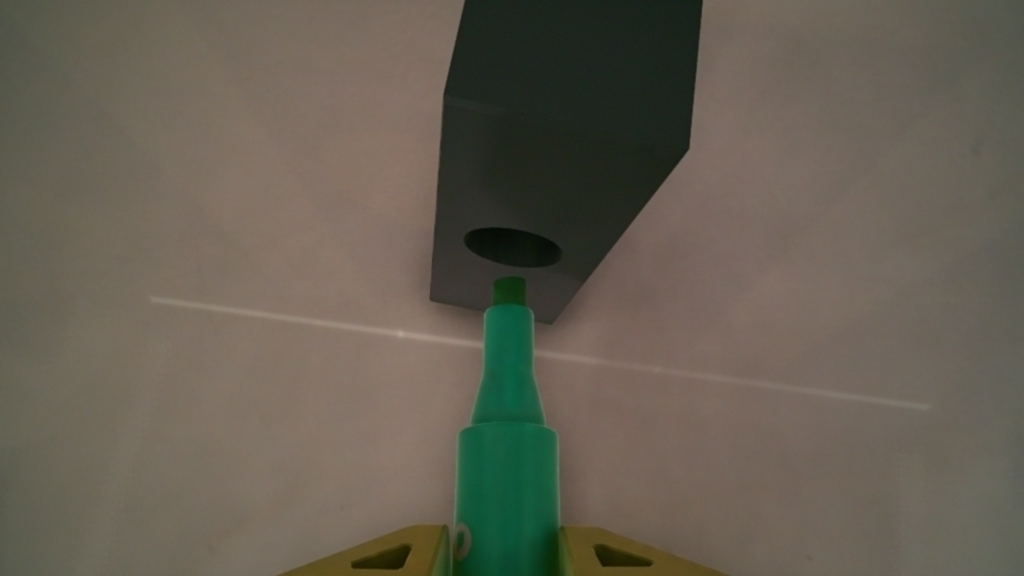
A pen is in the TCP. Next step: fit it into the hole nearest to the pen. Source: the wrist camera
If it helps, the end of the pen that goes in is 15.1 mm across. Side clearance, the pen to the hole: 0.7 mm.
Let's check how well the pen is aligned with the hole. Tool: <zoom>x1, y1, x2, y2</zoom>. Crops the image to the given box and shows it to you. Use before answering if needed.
<zoom>300, 136, 740, 576</zoom>
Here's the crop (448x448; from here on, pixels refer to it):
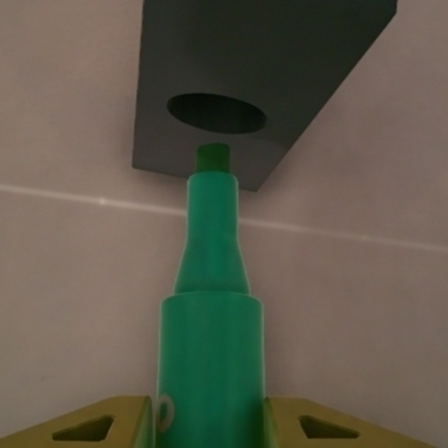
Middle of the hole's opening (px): (216, 114)
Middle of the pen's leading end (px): (213, 143)
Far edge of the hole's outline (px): (213, 132)
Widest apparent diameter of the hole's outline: 103 px
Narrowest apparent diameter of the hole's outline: 38 px
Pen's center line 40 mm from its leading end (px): (211, 402)
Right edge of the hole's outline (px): (267, 123)
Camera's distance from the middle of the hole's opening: 11.1 cm
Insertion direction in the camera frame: [0.16, -0.94, 0.31]
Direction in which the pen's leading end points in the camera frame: [0.01, -0.90, 0.43]
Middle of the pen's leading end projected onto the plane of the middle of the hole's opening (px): (217, 122)
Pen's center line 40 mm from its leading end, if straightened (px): (168, 400)
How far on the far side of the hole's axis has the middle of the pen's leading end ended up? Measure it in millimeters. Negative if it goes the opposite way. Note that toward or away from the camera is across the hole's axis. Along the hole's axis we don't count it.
3.3
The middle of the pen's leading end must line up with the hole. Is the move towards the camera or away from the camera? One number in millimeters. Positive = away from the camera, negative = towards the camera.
-3.3
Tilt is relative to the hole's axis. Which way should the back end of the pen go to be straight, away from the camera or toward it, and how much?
Away from the camera, 7.3 degrees.
